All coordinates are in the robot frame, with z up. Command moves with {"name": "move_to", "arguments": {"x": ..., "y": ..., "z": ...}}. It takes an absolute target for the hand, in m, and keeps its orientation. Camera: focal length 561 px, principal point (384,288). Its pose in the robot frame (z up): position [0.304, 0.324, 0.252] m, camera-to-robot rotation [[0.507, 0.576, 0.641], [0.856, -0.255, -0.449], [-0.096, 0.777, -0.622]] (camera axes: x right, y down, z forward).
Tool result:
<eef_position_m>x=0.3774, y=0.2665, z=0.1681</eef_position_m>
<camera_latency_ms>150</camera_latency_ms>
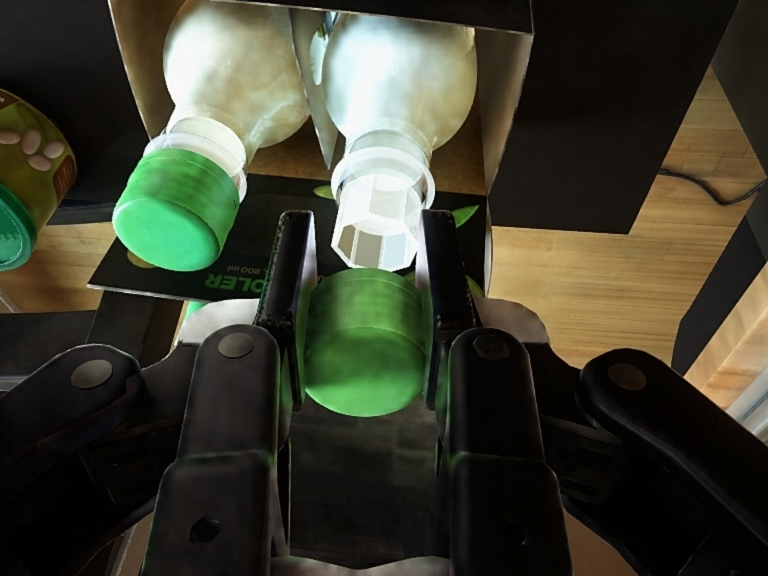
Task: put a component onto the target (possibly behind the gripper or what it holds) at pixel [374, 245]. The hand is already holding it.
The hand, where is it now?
x=0.3774, y=0.2665, z=0.1681
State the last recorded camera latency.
150 ms
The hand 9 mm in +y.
{"name": "move_to", "arguments": {"x": 0.3774, "y": 0.2755, "z": 0.1681}}
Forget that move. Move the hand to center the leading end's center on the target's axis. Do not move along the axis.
{"name": "move_to", "arguments": {"x": 0.3769, "y": 0.2664, "z": 0.1681}}
